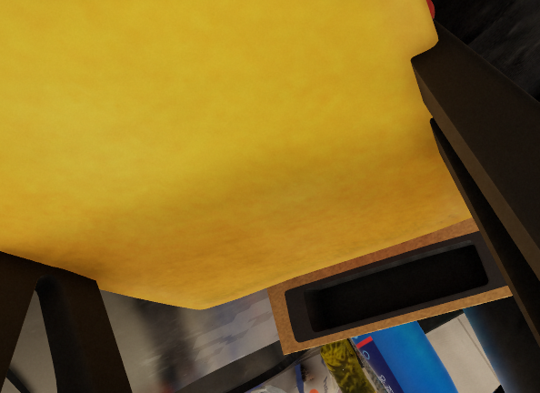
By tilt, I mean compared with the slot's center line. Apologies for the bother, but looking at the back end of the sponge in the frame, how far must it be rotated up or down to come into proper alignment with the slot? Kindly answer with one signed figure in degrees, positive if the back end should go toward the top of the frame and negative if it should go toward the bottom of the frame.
-9°
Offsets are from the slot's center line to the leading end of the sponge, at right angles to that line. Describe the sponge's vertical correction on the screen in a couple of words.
Move it down
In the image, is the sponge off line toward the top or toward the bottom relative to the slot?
Toward the top
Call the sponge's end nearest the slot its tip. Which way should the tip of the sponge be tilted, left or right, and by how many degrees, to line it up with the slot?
Left, 3 degrees
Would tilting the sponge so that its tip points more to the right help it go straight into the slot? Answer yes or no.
no
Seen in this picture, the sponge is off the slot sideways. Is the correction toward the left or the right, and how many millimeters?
Toward the left, 4.9 mm
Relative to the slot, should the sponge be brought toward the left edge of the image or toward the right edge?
It should be brought toward the left edge.
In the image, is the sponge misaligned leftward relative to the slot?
No
